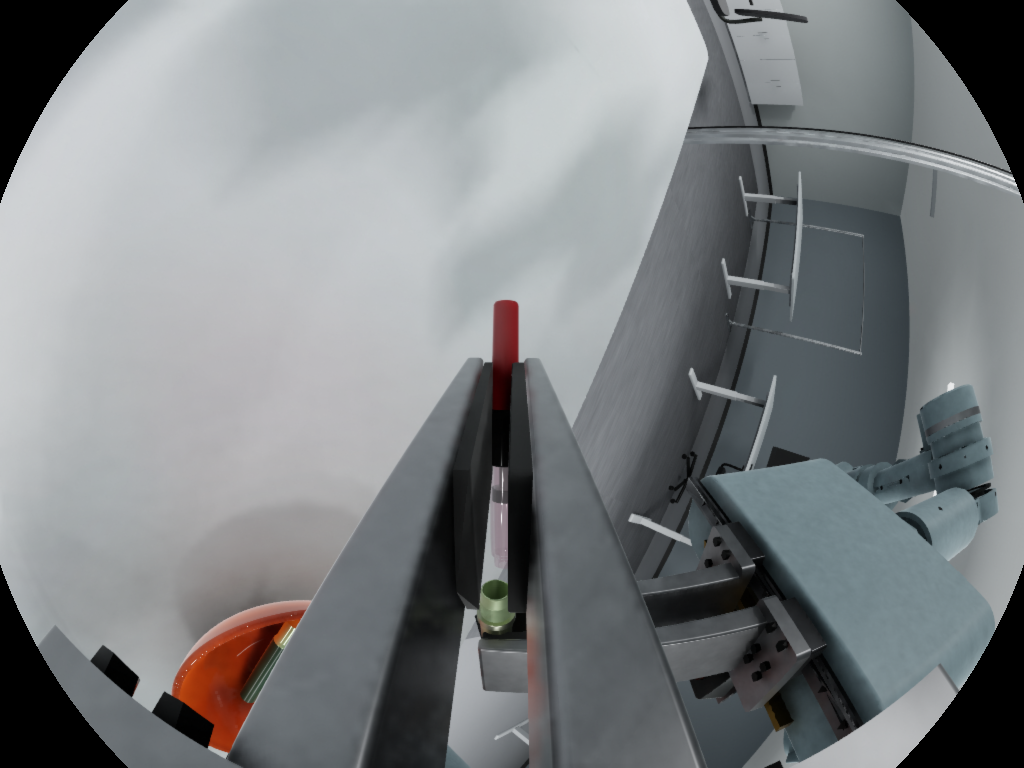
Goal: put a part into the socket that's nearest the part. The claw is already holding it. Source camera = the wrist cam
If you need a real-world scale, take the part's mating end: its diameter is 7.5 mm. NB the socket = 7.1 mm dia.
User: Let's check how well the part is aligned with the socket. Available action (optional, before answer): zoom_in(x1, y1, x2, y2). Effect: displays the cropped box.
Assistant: zoom_in(440, 470, 610, 640)
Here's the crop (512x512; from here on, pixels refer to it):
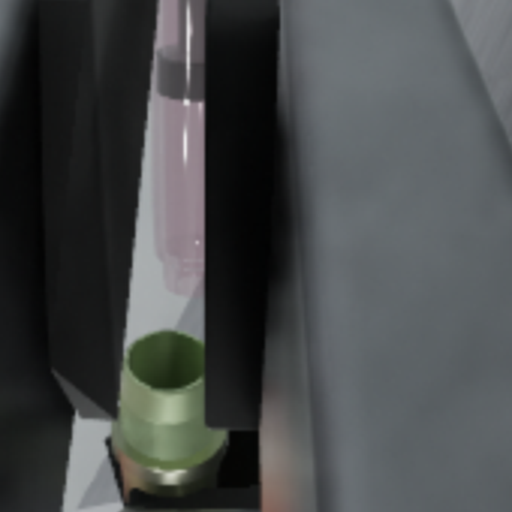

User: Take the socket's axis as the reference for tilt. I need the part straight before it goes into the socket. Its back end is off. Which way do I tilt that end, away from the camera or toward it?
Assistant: Toward the camera.

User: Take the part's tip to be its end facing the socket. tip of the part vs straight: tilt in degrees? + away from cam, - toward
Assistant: -16°

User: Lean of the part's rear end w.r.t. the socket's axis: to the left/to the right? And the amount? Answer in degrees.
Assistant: 0 degrees

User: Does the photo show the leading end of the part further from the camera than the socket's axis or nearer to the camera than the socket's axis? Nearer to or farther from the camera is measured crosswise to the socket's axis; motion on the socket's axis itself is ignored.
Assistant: Further

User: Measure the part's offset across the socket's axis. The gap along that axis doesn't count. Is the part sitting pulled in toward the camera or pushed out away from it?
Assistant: Pushed out away from the camera, 6.8 mm.

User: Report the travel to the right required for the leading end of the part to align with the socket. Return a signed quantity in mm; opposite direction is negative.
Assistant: -2.3

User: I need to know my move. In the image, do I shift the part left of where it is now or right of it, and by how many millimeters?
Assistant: Left of it, 2.3 mm
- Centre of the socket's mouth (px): (167, 360)
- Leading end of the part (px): (192, 283)
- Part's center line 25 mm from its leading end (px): (193, 31)
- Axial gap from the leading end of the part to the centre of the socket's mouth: 3.5 mm
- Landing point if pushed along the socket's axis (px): (192, 307)
